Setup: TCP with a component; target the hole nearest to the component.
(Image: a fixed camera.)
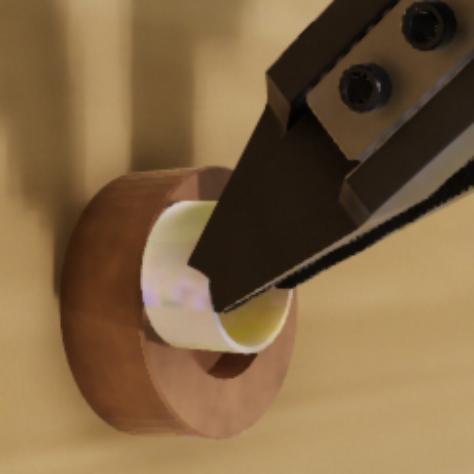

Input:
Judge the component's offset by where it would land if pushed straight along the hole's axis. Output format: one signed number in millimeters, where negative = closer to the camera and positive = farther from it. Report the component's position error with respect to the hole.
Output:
-13.5

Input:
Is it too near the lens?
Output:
Yes

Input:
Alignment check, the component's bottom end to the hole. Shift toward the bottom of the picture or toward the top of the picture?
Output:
Down

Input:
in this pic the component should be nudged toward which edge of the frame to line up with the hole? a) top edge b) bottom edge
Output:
b
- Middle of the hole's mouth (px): x=225, y=300
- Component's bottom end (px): x=187, y=273
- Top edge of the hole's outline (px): x=223, y=222
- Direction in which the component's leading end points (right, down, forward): [-0.81, 0.05, 0.58]
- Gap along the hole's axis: 3.4 mm
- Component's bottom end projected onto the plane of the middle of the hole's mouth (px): x=167, y=274
